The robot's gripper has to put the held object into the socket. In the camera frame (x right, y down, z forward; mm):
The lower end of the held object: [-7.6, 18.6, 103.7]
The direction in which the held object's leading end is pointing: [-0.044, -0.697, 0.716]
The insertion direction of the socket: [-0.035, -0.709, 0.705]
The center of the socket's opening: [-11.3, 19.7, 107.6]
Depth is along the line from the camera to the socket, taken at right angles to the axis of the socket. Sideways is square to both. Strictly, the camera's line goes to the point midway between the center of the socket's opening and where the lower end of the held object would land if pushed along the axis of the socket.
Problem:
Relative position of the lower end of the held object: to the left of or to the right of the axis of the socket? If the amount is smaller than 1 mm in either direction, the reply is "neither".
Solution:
Right
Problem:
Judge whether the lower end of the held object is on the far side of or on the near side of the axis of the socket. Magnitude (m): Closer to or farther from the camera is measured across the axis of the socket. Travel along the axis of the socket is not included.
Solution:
0.004 m to the near side
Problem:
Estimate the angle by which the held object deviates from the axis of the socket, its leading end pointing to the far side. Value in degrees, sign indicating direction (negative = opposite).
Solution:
1
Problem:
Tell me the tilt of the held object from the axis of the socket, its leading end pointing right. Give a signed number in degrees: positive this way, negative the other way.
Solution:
0
